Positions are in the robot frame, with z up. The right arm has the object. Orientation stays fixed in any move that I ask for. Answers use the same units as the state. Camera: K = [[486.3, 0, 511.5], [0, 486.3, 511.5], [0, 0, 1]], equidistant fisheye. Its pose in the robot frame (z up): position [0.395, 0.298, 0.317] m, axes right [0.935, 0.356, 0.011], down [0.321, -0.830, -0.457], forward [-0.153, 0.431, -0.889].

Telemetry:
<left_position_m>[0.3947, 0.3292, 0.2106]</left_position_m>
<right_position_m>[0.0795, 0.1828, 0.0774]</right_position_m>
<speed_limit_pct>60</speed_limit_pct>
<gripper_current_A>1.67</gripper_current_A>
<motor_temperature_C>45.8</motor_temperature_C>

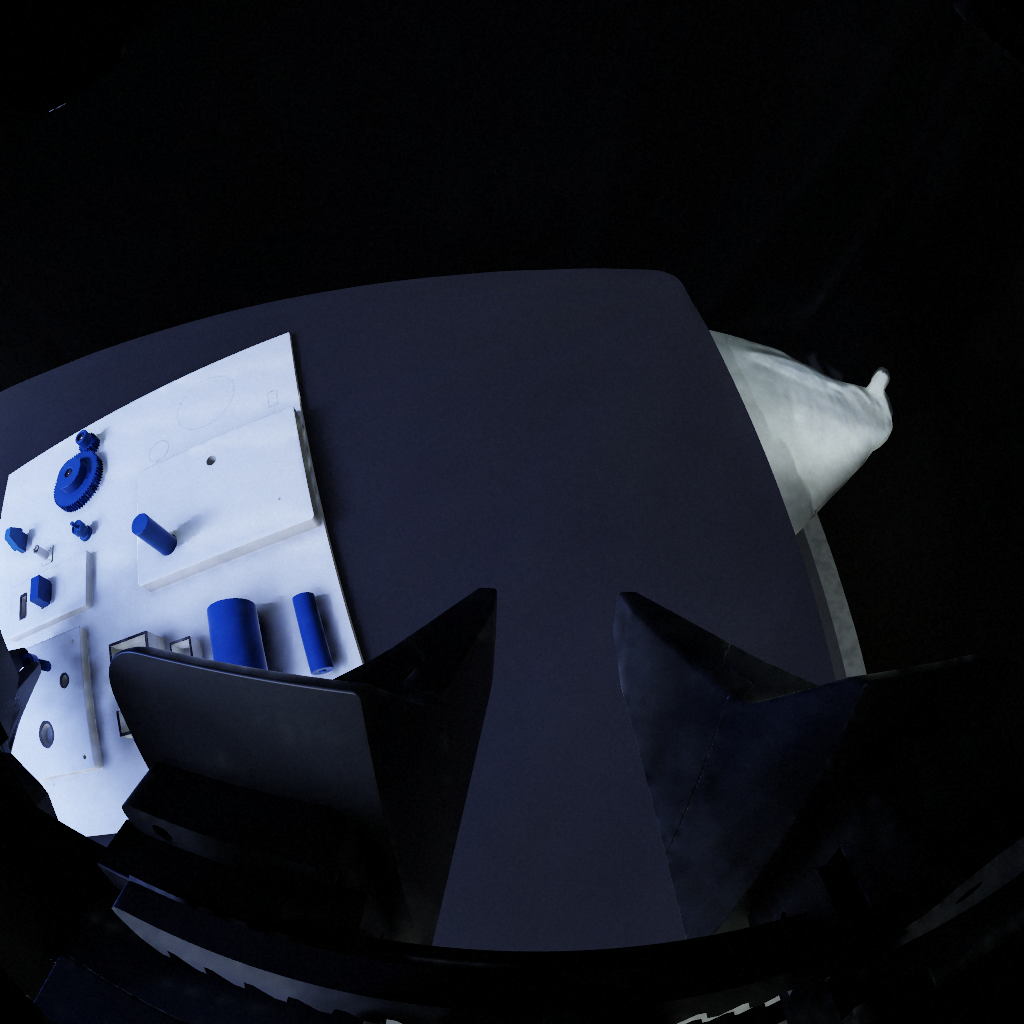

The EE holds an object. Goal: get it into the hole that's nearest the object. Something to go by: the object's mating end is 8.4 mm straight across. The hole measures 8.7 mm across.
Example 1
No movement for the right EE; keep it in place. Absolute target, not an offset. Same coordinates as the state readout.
[0.0795, 0.1828, 0.0774]
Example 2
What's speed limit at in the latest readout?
60%
